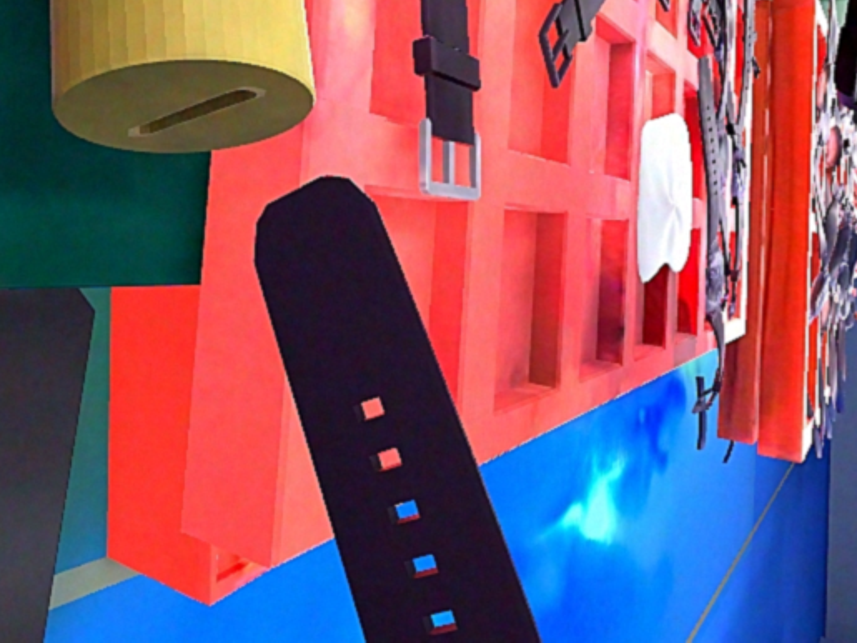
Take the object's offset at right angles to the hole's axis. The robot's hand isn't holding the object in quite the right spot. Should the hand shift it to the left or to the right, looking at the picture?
It should shift it to the left.

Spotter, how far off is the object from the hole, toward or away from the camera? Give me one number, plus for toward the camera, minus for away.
+8 mm

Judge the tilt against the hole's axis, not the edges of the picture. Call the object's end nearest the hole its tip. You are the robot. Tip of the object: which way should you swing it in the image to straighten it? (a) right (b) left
a
